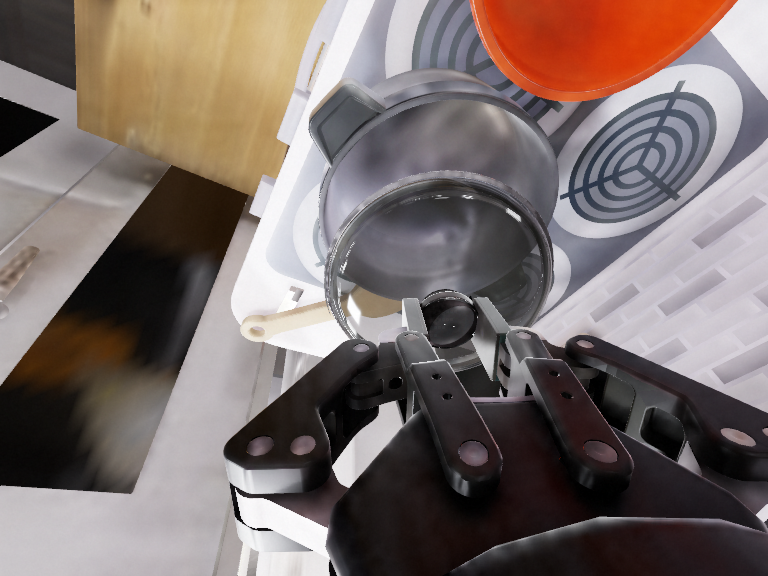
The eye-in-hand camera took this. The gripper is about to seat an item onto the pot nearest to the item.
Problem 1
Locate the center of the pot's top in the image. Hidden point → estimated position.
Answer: [435, 221]
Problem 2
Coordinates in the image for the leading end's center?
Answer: [436, 283]
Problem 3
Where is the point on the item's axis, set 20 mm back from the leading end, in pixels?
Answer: [442, 305]
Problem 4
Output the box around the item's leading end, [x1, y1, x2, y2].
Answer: [324, 170, 551, 365]
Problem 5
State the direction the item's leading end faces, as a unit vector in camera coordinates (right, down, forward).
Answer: [-0.01, -0.54, 0.84]
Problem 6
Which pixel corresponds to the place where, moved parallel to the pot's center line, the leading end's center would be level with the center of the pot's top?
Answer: [431, 265]
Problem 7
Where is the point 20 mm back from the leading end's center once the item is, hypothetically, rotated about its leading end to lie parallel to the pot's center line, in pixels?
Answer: [444, 311]
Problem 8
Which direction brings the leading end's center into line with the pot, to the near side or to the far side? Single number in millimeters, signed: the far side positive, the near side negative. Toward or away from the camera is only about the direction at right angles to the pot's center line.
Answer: -29
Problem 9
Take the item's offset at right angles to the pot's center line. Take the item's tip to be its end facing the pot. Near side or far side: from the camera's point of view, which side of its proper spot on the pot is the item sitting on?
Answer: Far side
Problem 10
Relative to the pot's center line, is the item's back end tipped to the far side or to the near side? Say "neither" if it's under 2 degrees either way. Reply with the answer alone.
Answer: near side
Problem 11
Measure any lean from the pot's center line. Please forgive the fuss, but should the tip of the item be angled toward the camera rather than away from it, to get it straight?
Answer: Yes
